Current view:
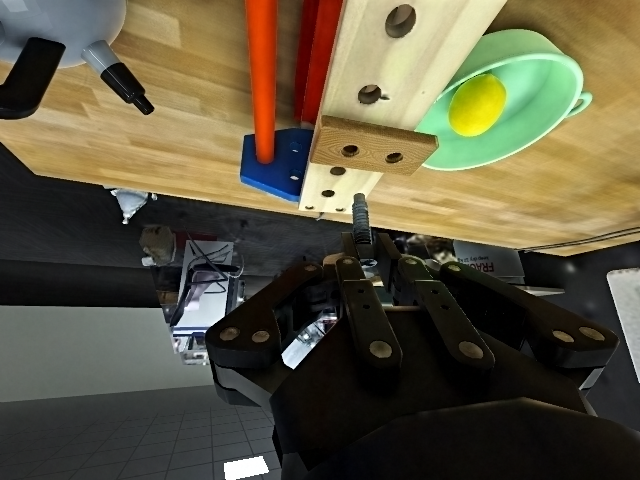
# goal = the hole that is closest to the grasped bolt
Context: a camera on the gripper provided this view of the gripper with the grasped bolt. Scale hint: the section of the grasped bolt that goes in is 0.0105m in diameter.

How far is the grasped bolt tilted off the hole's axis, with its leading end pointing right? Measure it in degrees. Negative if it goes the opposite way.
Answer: 0

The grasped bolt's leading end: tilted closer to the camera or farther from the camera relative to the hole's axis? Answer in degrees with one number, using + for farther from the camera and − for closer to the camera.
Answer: 5

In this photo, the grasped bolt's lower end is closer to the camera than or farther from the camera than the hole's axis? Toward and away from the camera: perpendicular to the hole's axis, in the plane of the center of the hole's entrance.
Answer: farther

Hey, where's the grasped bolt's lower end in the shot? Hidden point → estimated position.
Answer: [359, 195]

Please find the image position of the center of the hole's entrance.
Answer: [350, 151]

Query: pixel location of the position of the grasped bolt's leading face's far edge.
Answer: [359, 199]

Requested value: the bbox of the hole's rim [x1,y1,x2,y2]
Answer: [341, 145, 359, 157]

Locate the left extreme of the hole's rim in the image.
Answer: [341, 152]

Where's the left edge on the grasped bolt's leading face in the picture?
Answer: [353, 196]

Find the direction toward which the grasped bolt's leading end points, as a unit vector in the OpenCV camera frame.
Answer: [0.00, -0.91, 0.42]

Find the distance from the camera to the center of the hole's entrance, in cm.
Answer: 20.4 cm

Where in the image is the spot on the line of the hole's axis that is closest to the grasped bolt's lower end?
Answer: [352, 190]

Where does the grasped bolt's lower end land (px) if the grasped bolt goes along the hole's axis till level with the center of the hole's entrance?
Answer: [356, 158]

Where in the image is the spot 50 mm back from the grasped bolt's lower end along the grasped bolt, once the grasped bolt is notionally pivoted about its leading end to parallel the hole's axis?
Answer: [364, 262]
